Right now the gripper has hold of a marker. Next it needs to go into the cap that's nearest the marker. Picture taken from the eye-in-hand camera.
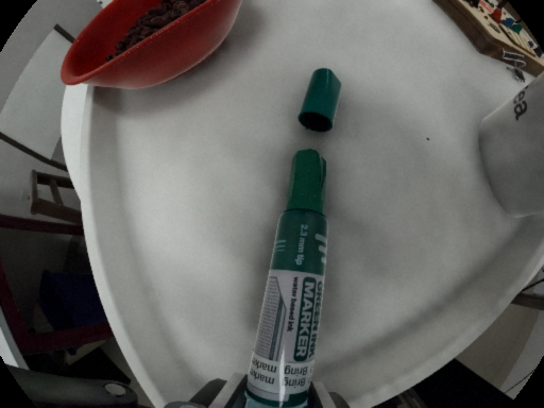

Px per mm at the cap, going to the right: 2.0

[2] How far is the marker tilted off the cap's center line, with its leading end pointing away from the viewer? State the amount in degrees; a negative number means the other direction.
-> 16
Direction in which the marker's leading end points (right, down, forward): [0.16, -0.91, 0.39]
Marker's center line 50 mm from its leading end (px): (297, 271)
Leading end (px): (309, 159)

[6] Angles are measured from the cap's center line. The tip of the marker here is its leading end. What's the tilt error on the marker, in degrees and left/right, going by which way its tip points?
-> 9° left
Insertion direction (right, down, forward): [0.31, -0.94, 0.12]
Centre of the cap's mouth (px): (314, 122)
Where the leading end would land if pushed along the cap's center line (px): (319, 123)
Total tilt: 18°
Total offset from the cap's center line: 2.5 mm
